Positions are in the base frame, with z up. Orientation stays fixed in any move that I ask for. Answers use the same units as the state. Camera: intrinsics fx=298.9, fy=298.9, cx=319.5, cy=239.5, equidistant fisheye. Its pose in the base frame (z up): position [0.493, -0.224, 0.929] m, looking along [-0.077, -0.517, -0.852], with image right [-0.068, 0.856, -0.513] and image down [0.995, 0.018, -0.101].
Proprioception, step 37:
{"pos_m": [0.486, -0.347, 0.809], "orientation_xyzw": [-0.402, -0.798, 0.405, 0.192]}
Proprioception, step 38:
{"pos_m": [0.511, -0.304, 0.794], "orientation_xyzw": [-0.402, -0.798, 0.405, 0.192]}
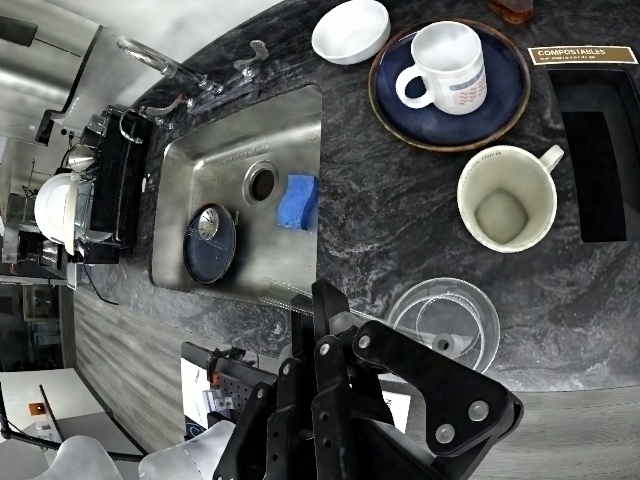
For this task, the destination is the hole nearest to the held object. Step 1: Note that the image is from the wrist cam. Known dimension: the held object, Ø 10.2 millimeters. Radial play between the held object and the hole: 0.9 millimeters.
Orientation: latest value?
[-0.402, -0.798, 0.405, 0.192]
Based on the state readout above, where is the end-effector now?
[0.511, -0.304, 0.794]
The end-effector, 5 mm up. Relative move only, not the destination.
[0.000, 0.000, 0.005]
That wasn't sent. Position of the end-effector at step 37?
[0.486, -0.347, 0.809]
